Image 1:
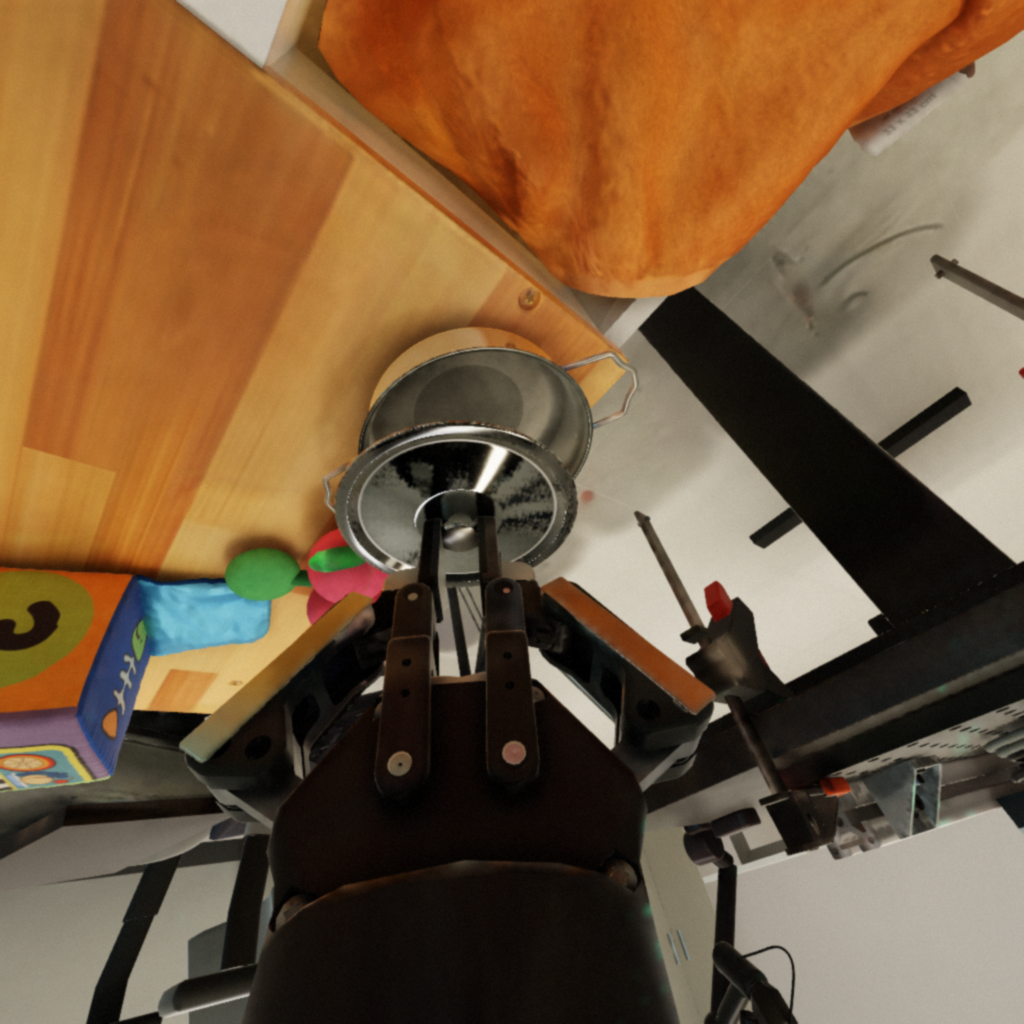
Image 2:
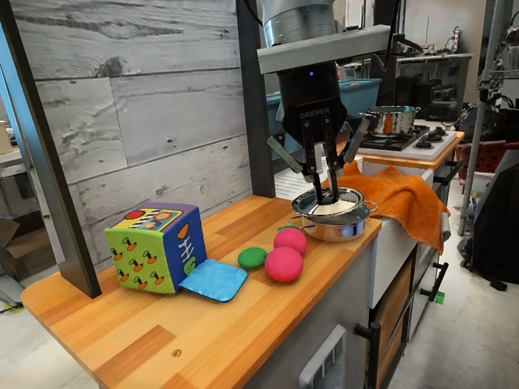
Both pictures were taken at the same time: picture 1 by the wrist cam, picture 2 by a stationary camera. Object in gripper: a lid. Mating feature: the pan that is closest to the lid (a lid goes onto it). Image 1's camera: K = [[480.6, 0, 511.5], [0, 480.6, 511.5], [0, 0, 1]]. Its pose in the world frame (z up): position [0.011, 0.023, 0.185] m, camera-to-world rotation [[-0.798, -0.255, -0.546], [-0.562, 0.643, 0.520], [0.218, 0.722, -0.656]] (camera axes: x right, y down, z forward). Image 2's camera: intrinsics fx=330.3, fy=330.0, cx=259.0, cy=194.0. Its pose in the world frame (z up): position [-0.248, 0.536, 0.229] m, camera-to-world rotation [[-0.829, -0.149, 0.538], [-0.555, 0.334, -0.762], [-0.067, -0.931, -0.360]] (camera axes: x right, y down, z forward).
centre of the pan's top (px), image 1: [480, 456]
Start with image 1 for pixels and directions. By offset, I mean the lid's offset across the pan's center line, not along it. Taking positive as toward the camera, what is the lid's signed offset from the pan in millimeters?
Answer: -13 mm
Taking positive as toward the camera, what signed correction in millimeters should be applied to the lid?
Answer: +13 mm
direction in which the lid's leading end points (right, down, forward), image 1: [-0.09, -0.73, 0.68]
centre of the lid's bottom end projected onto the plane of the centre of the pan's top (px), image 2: [327, 214]
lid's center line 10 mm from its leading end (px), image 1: [460, 533]
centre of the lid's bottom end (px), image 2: [327, 202]
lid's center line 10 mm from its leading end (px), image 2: [326, 195]
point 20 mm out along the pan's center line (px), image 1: [489, 488]
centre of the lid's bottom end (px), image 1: [459, 515]
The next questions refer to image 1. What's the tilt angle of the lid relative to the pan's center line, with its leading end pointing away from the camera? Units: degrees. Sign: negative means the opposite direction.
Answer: 1
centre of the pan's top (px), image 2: [334, 209]
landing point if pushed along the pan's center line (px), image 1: [453, 485]
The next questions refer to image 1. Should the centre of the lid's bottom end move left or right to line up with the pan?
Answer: right
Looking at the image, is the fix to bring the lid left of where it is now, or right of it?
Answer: The fix is to bring it right.
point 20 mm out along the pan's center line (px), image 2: [334, 196]
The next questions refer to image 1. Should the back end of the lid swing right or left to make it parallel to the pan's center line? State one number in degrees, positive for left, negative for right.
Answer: -7
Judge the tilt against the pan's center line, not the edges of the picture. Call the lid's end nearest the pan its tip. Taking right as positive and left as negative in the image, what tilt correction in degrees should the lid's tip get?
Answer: -7°
